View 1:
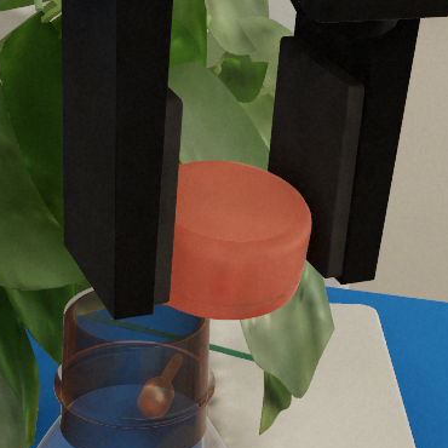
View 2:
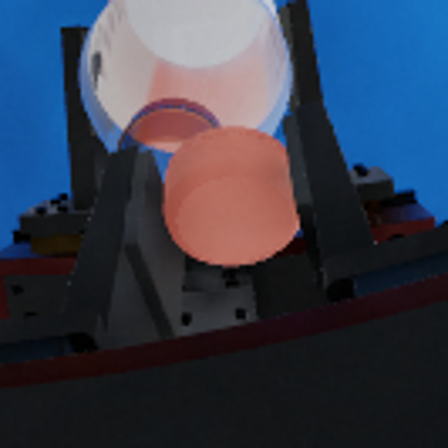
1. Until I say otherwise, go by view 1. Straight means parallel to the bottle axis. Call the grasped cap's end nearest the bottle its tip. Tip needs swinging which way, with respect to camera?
Toward the camera.
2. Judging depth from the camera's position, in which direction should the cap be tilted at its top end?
Away from the camera's position
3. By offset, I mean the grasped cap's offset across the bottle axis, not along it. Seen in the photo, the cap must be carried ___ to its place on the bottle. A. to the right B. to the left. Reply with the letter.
B
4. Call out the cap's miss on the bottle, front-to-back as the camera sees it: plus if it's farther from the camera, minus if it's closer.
+7 mm
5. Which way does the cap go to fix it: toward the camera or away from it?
Toward the camera, 7 mm.
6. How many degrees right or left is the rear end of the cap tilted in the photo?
4° right.
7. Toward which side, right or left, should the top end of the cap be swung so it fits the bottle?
left
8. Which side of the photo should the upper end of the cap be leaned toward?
The left.
